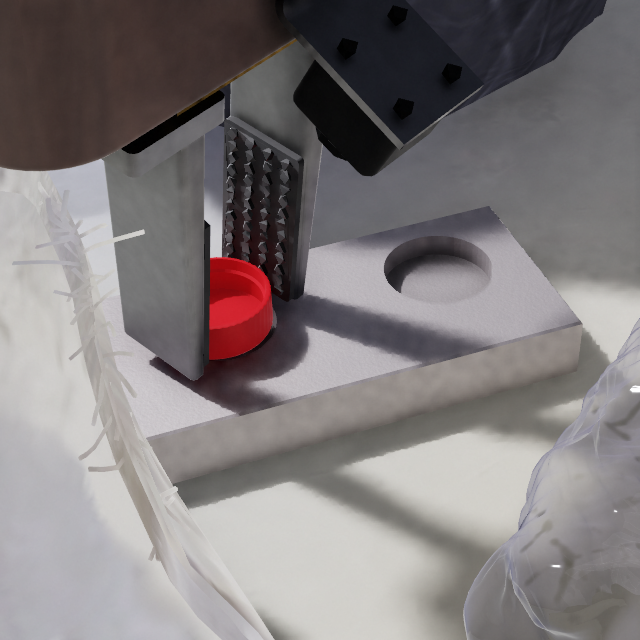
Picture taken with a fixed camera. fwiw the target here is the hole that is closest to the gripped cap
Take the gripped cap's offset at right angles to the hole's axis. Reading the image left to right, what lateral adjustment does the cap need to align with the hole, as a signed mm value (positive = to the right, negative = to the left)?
+0.7 mm
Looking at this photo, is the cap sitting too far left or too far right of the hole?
It's sitting too far left.
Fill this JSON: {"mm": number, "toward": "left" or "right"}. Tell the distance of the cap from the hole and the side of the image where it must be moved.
{"mm": 0.7, "toward": "right"}
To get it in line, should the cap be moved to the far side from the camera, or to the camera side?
To the far side from the camera, 3.7 mm.
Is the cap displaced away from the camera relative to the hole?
No
